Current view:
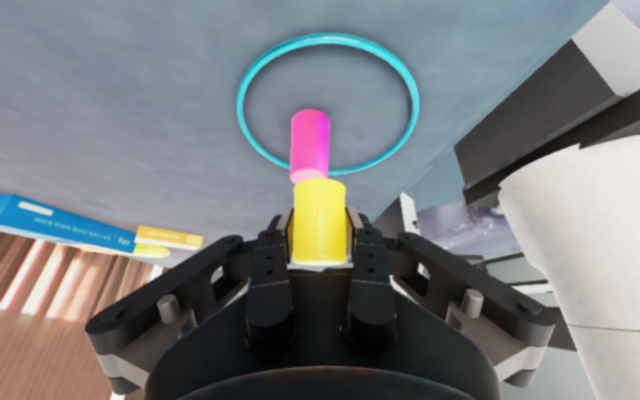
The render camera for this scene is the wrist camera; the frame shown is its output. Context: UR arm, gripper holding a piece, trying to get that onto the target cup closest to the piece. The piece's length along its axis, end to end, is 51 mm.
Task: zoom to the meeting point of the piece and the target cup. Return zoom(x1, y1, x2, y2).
zoom(240, 140, 380, 280)
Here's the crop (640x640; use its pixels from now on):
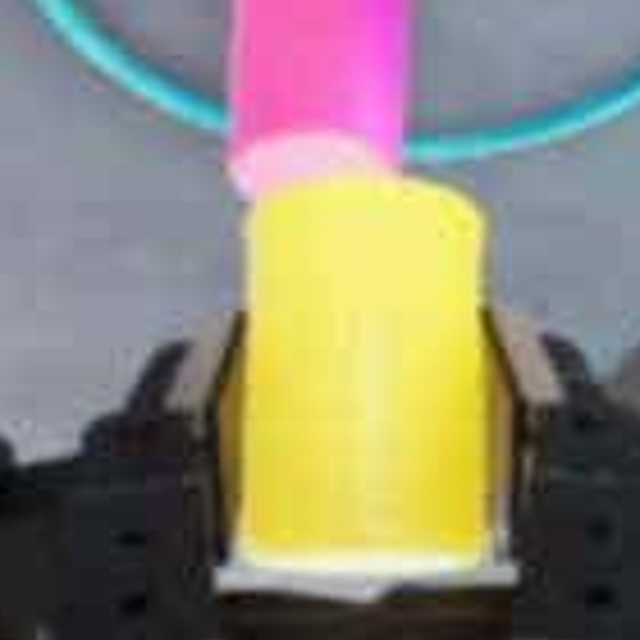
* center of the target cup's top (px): (314, 181)
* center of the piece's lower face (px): (364, 228)
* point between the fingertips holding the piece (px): (364, 382)
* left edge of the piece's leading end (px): (246, 225)
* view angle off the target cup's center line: 60°
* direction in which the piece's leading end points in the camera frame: [0.00, -0.93, 0.36]
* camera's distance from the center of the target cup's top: 16.6 cm
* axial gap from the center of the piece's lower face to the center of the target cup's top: 9.4 mm
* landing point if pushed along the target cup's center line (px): (364, 176)
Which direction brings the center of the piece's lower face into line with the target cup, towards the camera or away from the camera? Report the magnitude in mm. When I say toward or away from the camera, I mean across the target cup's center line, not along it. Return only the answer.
1.9 mm away
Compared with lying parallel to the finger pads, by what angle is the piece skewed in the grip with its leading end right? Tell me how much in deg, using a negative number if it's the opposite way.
+1
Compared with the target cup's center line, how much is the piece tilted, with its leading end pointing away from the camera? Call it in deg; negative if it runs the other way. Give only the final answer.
-4
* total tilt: 4°
